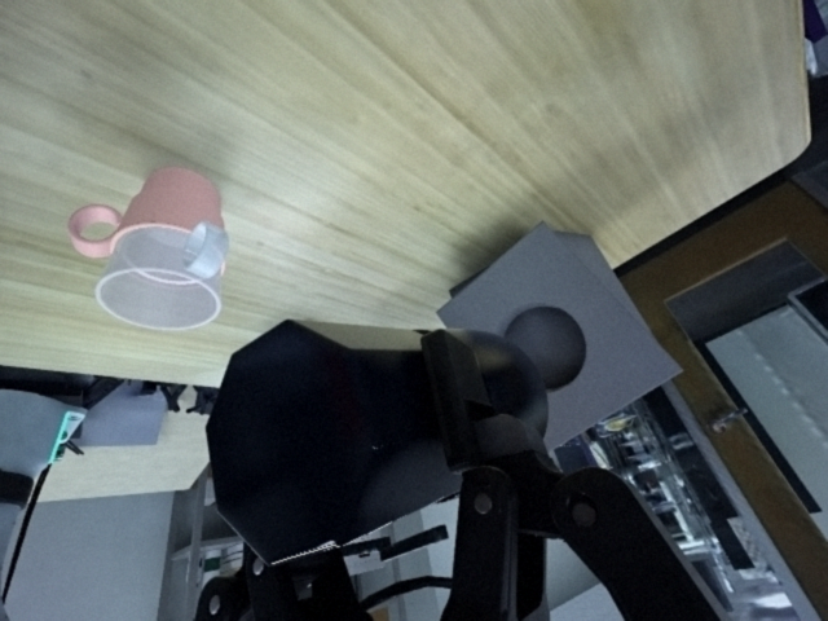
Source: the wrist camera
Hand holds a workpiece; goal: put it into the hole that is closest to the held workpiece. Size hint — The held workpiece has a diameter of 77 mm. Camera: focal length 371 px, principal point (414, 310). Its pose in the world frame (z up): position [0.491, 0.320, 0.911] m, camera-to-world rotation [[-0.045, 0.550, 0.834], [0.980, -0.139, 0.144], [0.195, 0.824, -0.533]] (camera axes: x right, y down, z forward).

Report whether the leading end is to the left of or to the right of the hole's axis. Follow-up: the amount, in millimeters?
7.6 mm left
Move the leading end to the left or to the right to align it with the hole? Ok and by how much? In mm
7.6 mm right
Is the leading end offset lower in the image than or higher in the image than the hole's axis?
lower
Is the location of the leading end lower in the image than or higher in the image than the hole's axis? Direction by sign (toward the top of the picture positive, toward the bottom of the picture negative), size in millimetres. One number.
-28.0
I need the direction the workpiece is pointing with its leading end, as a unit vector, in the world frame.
[0.79, 0.57, -0.24]
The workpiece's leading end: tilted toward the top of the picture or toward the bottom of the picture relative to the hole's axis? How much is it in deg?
5° down
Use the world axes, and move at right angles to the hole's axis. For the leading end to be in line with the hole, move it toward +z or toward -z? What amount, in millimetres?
21.3 mm -z
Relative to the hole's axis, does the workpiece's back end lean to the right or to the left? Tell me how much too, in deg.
0°
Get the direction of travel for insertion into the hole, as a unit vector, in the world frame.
[0.75, 0.58, -0.31]
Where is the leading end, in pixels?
(472, 403)
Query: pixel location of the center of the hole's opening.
(536, 347)
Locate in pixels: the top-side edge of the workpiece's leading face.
(473, 330)
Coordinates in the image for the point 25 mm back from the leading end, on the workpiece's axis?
(454, 406)
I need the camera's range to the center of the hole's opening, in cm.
34.4 cm
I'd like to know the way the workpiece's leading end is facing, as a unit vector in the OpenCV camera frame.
[0.48, 0.16, 0.86]
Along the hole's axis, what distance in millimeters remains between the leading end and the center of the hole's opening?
Unclear when looking along the axis: roughly 121 to 156 mm. A look from the side would help.
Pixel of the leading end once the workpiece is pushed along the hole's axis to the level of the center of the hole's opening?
(528, 379)
